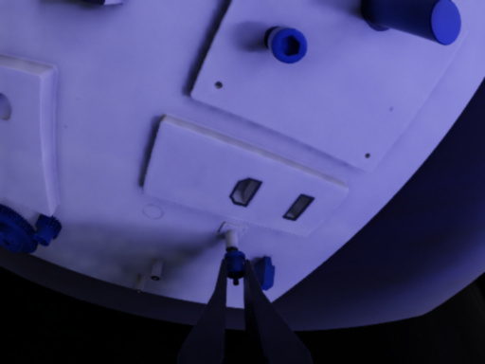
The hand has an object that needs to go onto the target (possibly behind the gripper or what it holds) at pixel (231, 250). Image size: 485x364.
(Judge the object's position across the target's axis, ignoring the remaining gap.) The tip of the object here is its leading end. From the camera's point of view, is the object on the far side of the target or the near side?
The far side
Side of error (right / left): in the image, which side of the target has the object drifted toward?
Right
